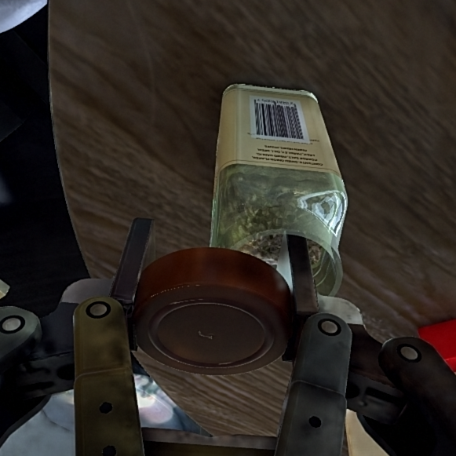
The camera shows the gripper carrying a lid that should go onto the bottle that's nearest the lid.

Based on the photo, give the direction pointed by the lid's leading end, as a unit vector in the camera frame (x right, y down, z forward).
[0.03, -0.72, 0.70]
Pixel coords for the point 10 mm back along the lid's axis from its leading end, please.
(211, 329)
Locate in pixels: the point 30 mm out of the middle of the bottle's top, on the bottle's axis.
(287, 357)
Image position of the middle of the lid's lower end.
(213, 300)
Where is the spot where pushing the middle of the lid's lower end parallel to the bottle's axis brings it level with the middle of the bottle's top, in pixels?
(214, 275)
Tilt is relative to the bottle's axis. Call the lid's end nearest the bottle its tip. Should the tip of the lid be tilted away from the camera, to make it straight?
Yes
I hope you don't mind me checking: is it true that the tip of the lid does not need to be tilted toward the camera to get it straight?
Yes
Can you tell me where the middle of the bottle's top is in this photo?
(279, 278)
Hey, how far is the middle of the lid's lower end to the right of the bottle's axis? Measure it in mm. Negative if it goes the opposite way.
-19.7
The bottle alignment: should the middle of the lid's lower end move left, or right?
right
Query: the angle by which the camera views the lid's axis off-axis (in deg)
53 degrees
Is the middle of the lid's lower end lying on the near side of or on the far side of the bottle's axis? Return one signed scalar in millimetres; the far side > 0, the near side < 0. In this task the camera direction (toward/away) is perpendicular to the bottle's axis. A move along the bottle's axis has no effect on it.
-1.9
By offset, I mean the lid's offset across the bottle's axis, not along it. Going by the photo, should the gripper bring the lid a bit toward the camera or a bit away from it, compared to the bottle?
A bit away from the camera, 1.9 mm.
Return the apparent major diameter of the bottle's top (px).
127 px
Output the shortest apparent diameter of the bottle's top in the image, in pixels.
92 px
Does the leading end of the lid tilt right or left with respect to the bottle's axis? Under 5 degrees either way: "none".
none
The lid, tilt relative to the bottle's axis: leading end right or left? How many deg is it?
right, 1 degree
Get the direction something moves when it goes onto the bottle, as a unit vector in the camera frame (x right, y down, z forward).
[0.01, -0.62, 0.79]
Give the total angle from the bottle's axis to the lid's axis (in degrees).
8 degrees
